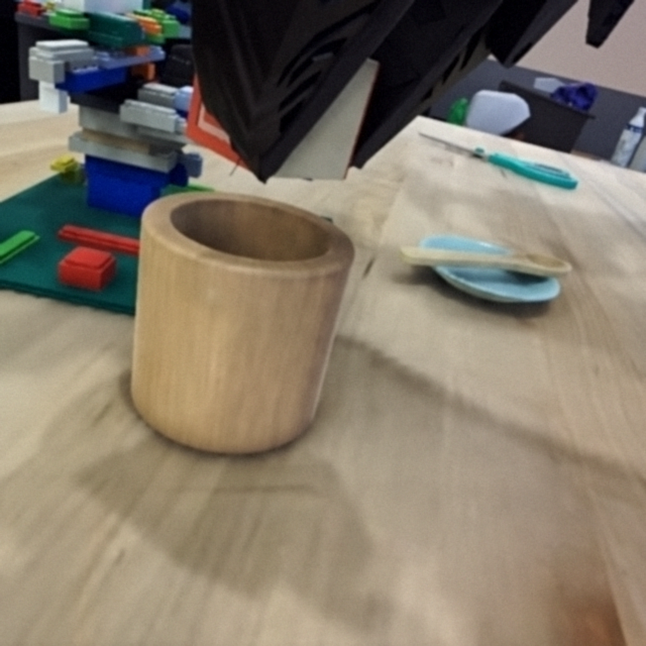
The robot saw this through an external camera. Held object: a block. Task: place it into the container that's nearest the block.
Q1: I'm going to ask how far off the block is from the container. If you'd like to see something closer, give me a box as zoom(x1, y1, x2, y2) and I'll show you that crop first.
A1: zoom(80, 40, 420, 380)
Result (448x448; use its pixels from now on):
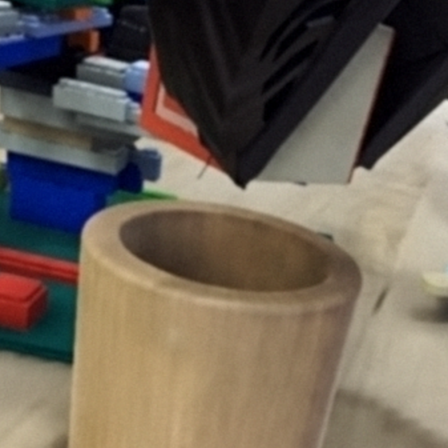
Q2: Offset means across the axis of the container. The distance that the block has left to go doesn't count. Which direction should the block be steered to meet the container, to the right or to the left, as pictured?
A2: It should be steered to the left.
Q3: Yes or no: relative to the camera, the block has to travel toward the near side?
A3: No
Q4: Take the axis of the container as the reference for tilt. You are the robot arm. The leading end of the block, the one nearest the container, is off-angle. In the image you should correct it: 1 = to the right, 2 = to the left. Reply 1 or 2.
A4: 1
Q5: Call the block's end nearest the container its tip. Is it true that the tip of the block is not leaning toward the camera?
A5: No
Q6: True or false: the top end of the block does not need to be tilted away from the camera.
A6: True
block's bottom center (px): (246, 156)
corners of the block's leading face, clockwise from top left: (137, 126), (253, 138), (350, 185), (237, 181)
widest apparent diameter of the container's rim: 215 px
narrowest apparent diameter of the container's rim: 74 px
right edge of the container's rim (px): (332, 264)
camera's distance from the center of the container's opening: 15.8 cm
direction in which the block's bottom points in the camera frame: [-0.28, 0.86, 0.43]
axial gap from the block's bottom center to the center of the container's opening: 19.6 mm
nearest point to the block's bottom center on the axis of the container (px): (243, 151)
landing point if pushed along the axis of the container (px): (231, 252)
